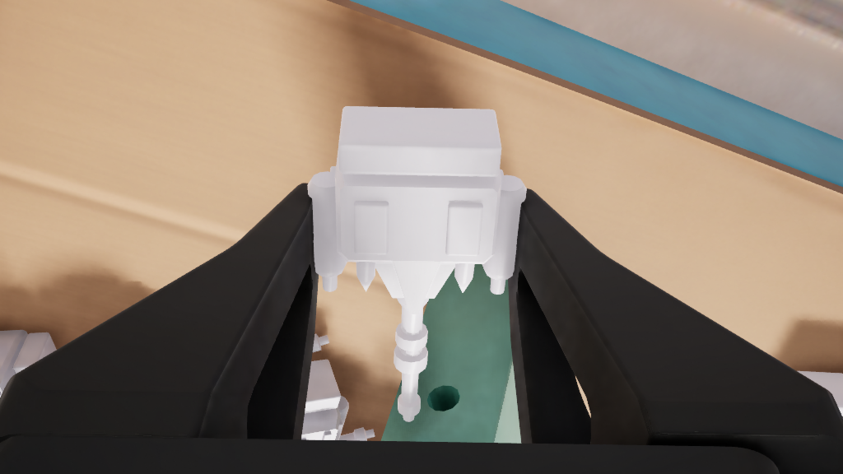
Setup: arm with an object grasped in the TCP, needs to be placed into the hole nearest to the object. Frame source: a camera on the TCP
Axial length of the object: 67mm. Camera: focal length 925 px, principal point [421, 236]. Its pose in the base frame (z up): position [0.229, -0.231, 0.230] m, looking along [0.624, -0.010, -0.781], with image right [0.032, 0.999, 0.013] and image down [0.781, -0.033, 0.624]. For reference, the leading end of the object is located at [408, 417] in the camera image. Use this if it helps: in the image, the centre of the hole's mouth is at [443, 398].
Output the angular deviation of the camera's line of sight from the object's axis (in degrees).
44°
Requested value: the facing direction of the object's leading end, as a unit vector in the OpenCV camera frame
[-0.03, 0.81, 0.58]
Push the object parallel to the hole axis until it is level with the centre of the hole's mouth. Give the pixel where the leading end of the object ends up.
[411, 427]
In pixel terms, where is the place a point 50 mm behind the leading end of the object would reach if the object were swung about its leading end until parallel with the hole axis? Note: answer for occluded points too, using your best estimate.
[344, 218]
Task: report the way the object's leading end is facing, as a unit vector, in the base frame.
[1.00, -0.07, 0.06]
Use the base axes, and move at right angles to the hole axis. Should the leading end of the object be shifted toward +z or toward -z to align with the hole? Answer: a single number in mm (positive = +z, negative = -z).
-6.5
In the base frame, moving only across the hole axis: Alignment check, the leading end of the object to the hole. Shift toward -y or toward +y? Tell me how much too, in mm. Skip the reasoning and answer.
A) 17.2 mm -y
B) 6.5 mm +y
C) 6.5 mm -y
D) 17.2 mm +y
B
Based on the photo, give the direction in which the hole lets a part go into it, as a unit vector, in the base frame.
[0.99, 0.17, 0.00]
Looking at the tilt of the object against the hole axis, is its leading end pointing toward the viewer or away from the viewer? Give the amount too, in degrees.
0°
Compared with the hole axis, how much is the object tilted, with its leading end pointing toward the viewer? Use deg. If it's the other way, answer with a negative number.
0
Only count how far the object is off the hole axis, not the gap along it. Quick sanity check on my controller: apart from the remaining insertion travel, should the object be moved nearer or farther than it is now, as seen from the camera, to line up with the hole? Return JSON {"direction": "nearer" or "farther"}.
{"direction": "farther"}
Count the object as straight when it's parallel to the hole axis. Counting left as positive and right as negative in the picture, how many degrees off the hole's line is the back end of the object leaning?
-14°
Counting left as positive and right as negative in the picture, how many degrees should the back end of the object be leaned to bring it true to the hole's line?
14°
